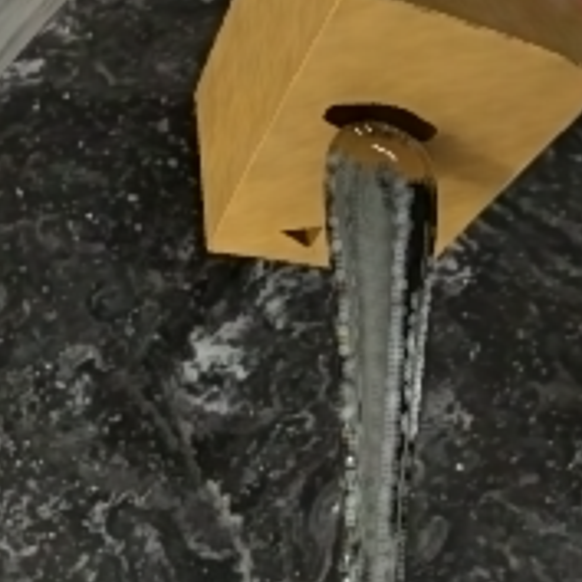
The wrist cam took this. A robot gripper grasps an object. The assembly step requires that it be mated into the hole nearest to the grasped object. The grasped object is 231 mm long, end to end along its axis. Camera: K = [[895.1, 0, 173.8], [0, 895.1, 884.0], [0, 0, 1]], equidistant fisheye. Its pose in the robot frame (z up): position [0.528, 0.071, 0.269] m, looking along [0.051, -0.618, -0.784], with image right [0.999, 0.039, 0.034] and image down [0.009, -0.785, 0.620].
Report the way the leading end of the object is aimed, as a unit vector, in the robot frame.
[0.04, 0.90, -0.42]
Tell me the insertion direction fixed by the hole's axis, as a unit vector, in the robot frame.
[-0.05, 0.84, -0.55]
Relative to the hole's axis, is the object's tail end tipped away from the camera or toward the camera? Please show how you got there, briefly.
If it were straight, the object would be seen about 48° from end-on
It's seen about 54° from end-on
Its tail end leans 54 - 48 = 6° away from the camera, so its leading end points toward the camera
=> Away
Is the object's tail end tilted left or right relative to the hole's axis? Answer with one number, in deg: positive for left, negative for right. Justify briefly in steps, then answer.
Leading end at (380, 126)
50 mm back along its center line: (380, 345)
If it were straight, that would be at (416, 332)
The difference has a component of 37.3 px left
At about 5.74 px/mm, that's 37.3 / 5.74 = 6.5 mm
Its tail end leans asin(6.5 / 50) = 7° that way, so its leading end points right
=> 7
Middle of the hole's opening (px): (380, 123)
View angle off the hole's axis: 48°
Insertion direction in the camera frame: [-0.04, -1.00, -0.09]
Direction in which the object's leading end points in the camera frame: [0.06, -0.97, -0.22]
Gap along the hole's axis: 0.8 mm
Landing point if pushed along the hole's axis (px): (380, 123)
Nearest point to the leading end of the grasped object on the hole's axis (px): (381, 126)
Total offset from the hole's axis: 0.1 mm
